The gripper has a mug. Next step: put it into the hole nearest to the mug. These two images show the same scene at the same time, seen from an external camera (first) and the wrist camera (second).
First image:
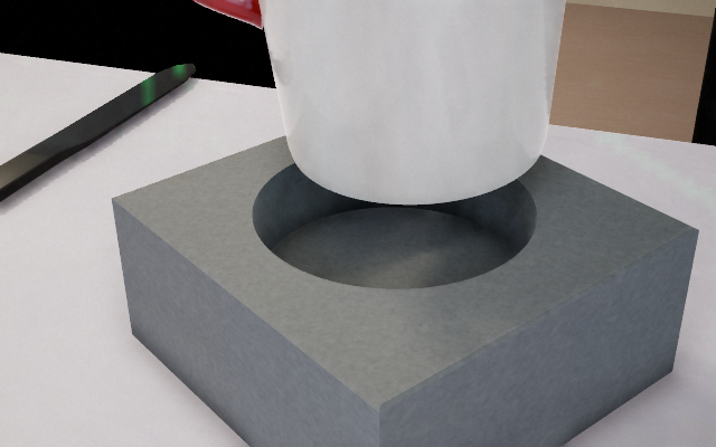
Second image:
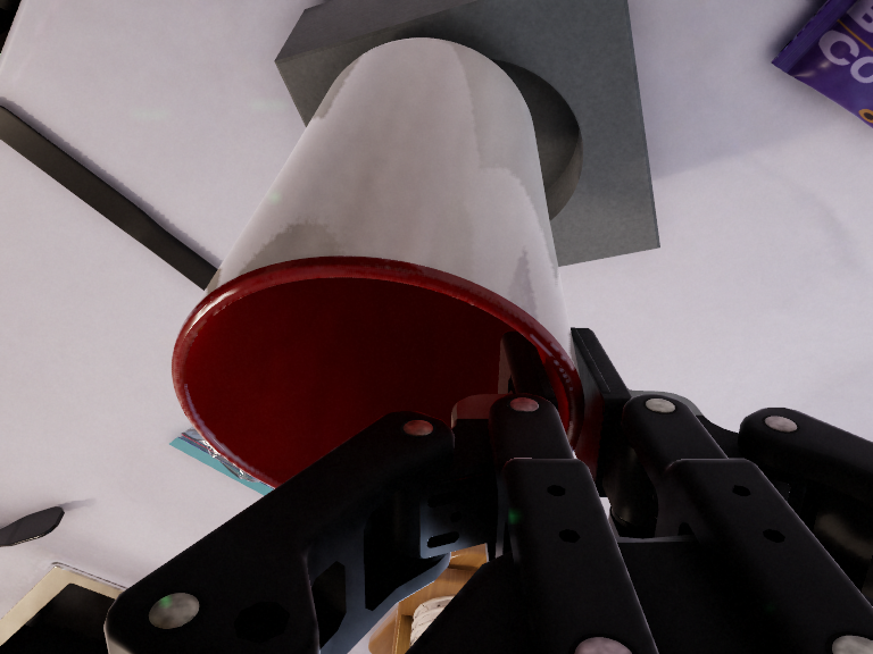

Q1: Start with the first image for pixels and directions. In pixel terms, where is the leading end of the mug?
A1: (416, 140)
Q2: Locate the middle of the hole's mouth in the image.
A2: (394, 207)
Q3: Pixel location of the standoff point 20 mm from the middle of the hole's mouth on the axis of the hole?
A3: (394, 135)
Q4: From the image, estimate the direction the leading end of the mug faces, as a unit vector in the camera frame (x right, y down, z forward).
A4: [0.06, 0.84, 0.53]
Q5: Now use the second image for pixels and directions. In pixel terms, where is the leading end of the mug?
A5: (427, 138)
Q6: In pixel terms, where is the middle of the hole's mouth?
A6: (475, 161)
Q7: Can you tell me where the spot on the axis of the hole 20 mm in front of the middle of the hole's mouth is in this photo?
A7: (472, 195)
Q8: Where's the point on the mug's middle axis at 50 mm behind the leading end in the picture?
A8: (408, 240)
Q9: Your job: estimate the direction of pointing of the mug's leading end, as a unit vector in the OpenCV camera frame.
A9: [0.09, -0.73, 0.68]
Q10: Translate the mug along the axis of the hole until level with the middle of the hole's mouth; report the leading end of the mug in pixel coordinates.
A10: (430, 124)
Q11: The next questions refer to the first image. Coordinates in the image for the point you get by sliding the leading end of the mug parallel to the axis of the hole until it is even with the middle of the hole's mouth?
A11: (415, 170)
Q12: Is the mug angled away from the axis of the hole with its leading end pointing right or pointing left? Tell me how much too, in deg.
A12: right, 3 degrees
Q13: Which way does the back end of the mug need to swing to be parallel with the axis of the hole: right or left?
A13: right
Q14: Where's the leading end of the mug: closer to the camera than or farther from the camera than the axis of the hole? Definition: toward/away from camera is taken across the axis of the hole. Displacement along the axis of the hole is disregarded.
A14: farther
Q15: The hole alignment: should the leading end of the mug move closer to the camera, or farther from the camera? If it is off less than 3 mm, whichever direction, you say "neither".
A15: closer
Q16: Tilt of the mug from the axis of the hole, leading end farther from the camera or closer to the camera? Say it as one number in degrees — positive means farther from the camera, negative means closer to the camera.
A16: 1
